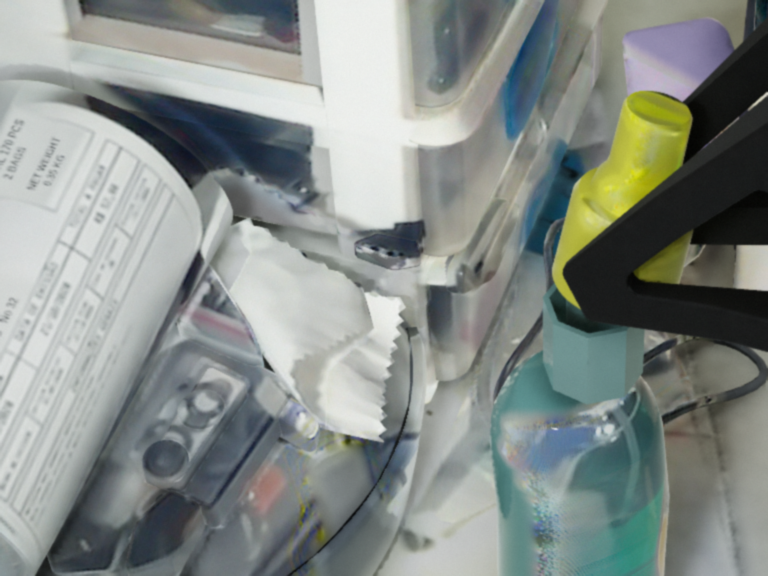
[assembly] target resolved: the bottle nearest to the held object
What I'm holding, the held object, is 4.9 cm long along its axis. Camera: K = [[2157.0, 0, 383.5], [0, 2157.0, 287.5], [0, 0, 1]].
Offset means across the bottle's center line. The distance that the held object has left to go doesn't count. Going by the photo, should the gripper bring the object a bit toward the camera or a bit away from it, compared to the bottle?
A bit toward the camera, 1.7 mm.
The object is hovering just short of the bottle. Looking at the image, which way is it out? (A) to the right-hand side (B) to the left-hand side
A
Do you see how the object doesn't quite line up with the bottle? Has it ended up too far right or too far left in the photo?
It's ended up too far right.
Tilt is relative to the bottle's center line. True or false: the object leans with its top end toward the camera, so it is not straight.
False
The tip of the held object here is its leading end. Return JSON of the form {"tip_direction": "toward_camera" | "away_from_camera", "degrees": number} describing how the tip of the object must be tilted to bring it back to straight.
{"tip_direction": "away_from_camera", "degrees": 8}
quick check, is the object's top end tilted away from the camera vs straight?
yes
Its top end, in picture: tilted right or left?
right
